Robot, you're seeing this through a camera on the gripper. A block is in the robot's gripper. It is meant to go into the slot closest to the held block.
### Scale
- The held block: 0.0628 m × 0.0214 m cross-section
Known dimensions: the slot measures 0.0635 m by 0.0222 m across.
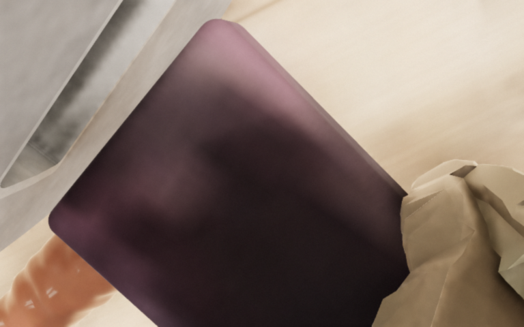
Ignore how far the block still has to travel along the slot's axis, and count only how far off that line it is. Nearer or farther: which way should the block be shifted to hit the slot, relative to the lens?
Nearer
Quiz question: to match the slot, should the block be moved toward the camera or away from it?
Toward it
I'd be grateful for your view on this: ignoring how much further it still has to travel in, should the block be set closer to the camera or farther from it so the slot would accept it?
closer
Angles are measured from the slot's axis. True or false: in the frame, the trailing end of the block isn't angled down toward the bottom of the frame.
False
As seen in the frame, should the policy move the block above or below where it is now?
Above
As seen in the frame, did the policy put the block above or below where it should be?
Below
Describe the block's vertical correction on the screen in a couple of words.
Move it up
